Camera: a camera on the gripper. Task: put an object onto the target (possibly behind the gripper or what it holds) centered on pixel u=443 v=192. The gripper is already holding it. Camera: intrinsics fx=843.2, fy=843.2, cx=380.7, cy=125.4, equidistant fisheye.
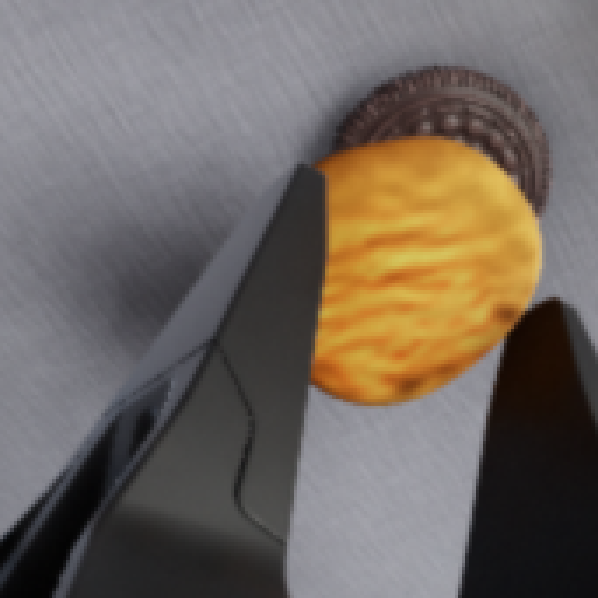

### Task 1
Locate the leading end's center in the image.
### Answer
(391, 268)
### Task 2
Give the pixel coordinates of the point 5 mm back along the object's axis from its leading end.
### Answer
(400, 286)
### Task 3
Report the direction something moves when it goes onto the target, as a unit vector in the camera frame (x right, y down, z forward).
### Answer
[-0.21, -0.24, 0.95]
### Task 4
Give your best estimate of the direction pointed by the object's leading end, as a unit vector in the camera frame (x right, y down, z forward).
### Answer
[-0.26, -0.36, 0.90]
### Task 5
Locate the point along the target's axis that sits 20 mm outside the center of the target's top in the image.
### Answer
(477, 232)
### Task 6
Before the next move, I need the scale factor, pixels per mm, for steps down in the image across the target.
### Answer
5.3
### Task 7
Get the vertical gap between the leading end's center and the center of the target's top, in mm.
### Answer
26 mm
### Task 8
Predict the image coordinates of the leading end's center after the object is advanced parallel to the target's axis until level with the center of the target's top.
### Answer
(358, 209)
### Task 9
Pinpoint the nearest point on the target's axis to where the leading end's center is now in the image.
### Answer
(490, 247)
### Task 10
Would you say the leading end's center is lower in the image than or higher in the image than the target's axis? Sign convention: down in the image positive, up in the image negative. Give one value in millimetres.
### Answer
2
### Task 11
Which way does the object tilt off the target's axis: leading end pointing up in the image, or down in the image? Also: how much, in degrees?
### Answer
up, 7 degrees
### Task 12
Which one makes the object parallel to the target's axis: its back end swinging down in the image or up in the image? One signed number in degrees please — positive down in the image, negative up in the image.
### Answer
-7
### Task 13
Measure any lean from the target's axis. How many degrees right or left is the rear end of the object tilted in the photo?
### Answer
3° right.
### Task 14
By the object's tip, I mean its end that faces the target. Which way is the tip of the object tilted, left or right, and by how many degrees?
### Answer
Left, 3 degrees
